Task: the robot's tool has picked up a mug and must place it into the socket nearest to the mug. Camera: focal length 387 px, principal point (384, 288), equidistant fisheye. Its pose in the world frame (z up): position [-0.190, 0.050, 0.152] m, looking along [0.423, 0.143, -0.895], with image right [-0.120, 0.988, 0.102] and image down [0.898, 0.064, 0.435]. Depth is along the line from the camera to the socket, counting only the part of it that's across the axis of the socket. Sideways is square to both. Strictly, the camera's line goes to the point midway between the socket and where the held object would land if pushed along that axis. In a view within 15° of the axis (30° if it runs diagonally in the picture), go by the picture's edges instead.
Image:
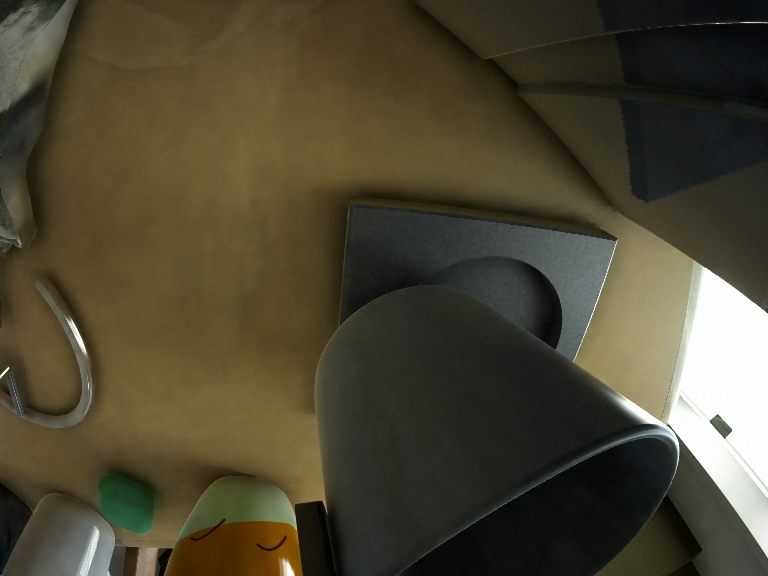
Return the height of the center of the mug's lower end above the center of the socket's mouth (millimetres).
20 mm
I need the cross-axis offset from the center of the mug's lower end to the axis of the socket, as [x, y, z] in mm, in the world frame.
[-3.0, 32.2, 0.0]
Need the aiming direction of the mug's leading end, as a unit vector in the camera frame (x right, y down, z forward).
[-0.26, -0.35, 0.90]
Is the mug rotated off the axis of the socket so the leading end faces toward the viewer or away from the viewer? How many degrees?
Away, 1 deg
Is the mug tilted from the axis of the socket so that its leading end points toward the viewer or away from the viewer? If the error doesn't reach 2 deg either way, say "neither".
neither
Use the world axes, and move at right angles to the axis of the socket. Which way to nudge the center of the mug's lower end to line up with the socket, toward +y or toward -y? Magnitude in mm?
+y, 32 mm
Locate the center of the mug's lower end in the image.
(415, 378)
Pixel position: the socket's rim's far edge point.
(498, 404)
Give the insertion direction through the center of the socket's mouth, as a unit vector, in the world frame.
[0.00, 0.00, -1.00]
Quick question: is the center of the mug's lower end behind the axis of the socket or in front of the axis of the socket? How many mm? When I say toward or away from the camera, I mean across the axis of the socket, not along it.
In front, 13 mm
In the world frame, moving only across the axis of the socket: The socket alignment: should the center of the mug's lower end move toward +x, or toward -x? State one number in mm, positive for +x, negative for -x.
-3
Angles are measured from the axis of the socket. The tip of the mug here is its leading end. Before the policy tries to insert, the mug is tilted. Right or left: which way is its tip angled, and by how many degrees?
Left, 10 degrees
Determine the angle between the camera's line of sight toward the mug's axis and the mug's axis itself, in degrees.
39 deg
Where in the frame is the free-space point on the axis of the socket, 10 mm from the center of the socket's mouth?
(485, 357)
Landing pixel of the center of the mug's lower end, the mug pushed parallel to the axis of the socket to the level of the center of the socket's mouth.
(407, 348)
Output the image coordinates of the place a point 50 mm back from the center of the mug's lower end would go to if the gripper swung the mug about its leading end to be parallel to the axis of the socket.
(443, 482)
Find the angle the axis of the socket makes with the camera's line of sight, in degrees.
40 deg
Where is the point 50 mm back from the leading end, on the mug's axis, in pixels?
(470, 468)
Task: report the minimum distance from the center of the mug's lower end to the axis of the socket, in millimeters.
32 mm
